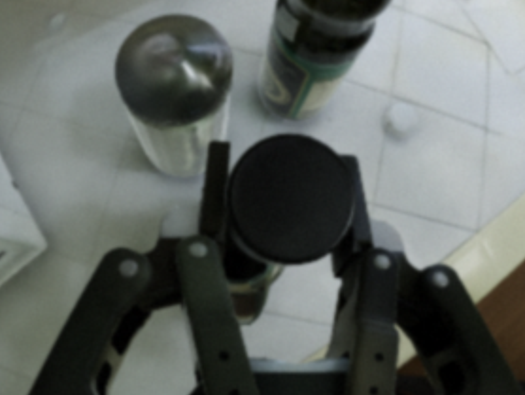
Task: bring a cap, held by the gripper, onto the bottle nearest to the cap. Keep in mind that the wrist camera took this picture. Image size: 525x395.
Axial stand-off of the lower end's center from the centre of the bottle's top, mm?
Can't tell exactly when looking along the axis: probably 26 to 44 mm. A side view would settle it.
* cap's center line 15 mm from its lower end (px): (293, 197)
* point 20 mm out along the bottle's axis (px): (243, 234)
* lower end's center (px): (284, 203)
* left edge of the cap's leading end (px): (221, 200)
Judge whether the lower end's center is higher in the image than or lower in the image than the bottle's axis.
higher
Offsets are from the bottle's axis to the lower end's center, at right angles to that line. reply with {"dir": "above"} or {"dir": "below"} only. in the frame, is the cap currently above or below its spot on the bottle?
{"dir": "above"}
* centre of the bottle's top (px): (240, 240)
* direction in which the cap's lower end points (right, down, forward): [-0.26, 0.18, 0.95]
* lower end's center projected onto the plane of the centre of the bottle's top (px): (272, 217)
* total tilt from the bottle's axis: 4.3 degrees
